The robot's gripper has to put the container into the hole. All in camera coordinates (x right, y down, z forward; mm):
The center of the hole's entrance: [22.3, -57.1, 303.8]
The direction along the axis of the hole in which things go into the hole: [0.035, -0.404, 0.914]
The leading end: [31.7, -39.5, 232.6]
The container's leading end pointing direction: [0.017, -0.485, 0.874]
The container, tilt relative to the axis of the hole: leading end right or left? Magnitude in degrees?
1 degree left
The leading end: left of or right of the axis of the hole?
Right
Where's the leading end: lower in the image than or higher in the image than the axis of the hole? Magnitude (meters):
0.0127 m higher
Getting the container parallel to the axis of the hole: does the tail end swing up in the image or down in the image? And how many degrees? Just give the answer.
5 degrees up
